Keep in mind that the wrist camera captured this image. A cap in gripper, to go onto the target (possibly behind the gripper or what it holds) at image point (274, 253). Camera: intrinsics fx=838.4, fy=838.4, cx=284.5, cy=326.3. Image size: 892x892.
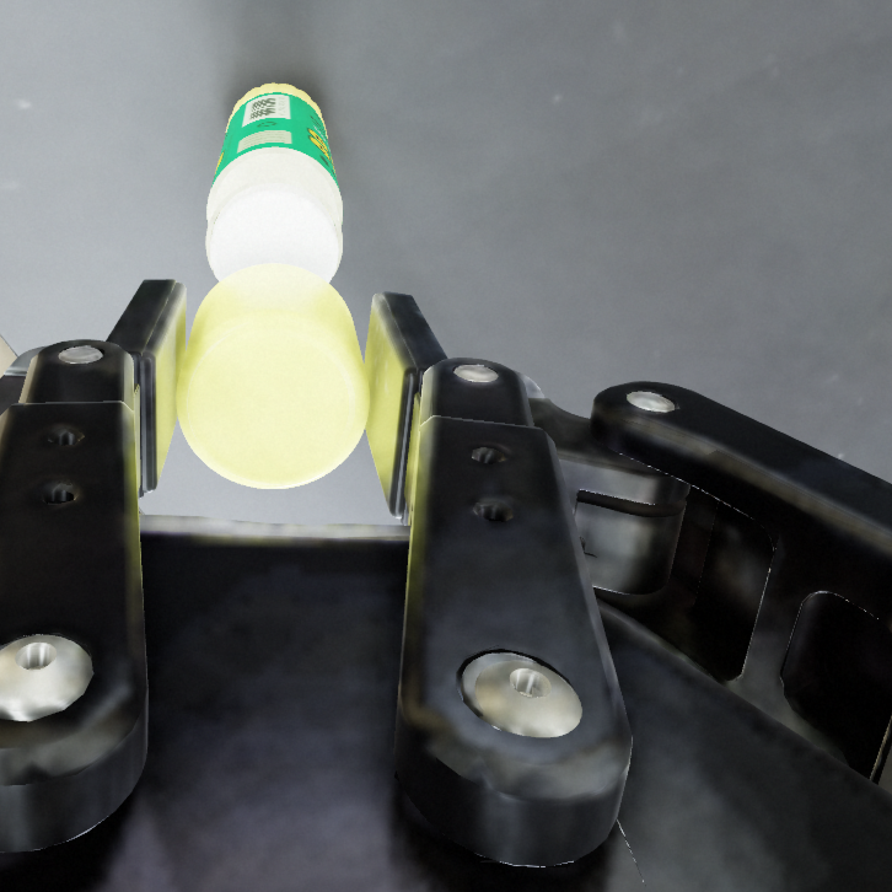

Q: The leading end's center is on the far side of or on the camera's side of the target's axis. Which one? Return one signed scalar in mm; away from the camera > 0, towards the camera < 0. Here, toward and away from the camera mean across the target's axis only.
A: 14.1
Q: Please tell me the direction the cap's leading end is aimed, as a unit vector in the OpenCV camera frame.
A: [-0.01, -0.33, 0.95]
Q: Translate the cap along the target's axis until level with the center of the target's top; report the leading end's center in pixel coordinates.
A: (273, 320)
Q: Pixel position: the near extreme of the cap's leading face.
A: (274, 262)
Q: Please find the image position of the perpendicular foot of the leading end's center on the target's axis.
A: (274, 272)
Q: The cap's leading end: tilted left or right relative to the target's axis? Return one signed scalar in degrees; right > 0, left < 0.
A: 0
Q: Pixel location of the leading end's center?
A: (273, 342)
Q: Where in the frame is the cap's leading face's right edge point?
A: (355, 343)
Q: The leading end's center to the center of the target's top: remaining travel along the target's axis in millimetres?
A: 9.8 mm
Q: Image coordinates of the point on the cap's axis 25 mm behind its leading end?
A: (273, 396)
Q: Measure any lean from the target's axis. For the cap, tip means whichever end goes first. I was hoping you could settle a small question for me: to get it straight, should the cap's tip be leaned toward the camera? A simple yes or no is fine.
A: Yes
